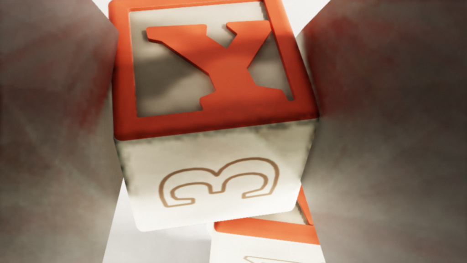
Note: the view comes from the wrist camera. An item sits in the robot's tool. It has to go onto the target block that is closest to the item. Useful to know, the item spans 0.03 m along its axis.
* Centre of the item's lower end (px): (206, 157)
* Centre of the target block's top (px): (294, 171)
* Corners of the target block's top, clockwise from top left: (230, 100), (366, 118), (367, 252), (211, 231)
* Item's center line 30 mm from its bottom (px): (206, 52)
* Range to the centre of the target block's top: 10.5 cm
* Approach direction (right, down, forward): [-0.06, 0.48, 0.87]
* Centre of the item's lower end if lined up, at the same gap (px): (296, 167)
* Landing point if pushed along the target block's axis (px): (206, 161)
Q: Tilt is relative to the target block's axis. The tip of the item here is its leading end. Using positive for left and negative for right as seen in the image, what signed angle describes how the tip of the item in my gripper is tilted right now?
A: -2.3°
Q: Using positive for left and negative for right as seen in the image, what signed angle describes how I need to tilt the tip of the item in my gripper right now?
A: 2.3°
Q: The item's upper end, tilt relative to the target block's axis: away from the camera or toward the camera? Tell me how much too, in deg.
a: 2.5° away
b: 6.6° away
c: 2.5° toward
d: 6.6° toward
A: b
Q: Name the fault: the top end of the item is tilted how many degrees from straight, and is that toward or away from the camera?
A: 6.6 degrees away from the camera
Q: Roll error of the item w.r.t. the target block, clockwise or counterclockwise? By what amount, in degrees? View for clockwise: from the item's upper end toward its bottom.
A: Counterclockwise, 16.5°
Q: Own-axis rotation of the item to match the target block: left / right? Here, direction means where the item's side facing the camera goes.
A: Left
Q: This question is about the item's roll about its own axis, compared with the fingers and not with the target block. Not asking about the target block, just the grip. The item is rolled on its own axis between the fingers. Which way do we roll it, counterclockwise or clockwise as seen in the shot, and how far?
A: Clockwise, 7.3°
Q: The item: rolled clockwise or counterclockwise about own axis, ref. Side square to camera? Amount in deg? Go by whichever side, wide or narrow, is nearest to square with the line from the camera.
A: Counterclockwise, 8.2°
